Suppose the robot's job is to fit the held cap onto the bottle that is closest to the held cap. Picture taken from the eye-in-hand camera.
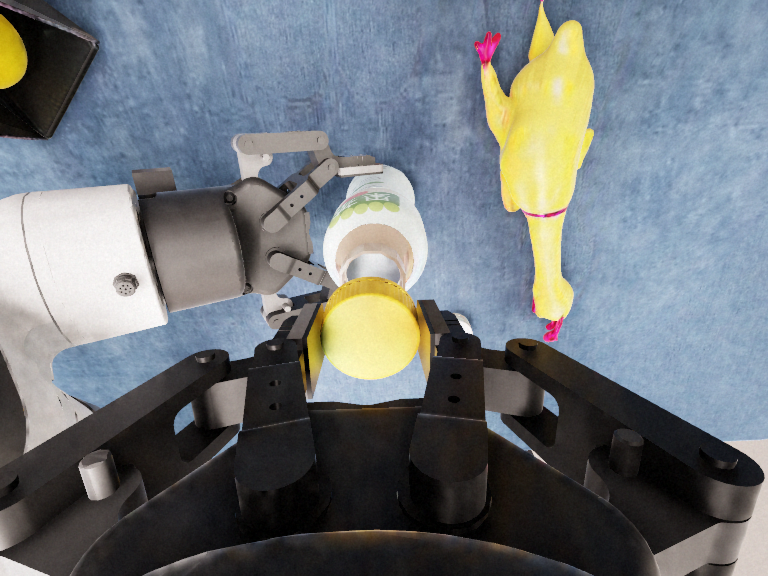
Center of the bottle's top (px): (372, 282)
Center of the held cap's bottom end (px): (370, 318)
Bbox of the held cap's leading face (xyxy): [324, 276, 416, 357]
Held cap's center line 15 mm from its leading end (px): (370, 337)
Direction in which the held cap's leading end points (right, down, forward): [-0.02, -0.40, 0.91]
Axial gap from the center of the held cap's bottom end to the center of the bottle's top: 32 mm
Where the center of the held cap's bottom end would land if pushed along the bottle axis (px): (372, 288)
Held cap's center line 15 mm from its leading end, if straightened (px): (369, 337)

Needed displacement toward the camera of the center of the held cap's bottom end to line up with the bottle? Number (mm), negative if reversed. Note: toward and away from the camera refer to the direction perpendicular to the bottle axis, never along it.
+3

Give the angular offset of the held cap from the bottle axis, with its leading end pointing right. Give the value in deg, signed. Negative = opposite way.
-1
